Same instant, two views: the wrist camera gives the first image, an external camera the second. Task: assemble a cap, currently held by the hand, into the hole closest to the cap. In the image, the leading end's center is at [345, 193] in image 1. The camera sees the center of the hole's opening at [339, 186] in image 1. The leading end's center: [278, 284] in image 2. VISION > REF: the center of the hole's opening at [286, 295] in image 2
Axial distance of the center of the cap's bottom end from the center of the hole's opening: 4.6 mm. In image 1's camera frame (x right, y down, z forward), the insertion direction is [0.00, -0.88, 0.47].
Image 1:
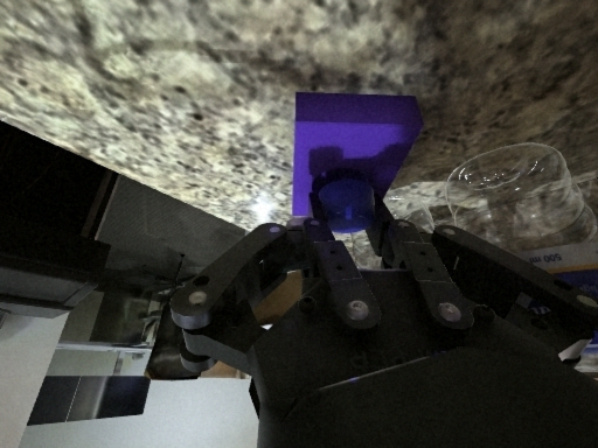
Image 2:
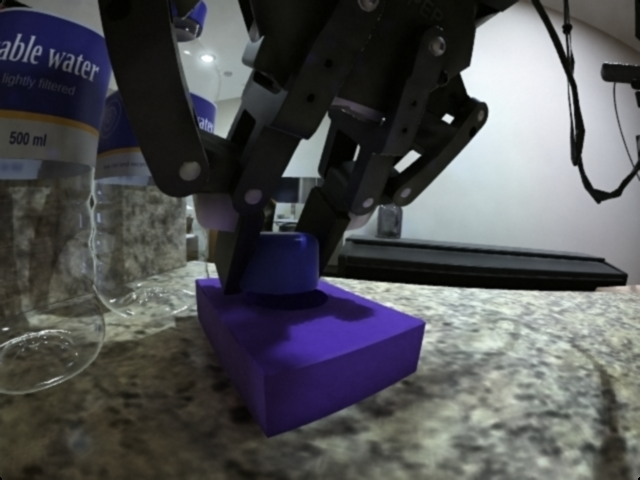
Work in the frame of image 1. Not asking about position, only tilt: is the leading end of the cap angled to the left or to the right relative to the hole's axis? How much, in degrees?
right, 1.1 degrees

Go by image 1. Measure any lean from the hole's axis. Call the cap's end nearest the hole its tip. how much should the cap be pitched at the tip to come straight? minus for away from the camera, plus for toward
-3.3°

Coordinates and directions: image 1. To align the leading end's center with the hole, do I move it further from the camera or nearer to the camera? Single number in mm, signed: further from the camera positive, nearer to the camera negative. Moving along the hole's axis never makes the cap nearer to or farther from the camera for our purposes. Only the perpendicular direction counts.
-2

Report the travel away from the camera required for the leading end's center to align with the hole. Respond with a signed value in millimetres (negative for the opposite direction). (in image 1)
-2

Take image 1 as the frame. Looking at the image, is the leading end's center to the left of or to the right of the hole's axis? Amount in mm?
right, 3 mm

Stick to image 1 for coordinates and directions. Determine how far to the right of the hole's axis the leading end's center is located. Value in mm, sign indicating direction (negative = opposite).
3
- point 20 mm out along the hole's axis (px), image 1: [342, 215]
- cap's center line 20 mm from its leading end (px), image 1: [347, 224]
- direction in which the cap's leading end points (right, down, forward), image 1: [0.00, -0.91, 0.42]
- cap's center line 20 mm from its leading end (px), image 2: [278, 233]
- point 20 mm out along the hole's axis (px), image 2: [288, 245]
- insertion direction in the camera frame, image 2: [-0.05, 0.99, 0.11]
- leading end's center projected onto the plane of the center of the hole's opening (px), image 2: [278, 295]
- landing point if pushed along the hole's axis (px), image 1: [344, 187]
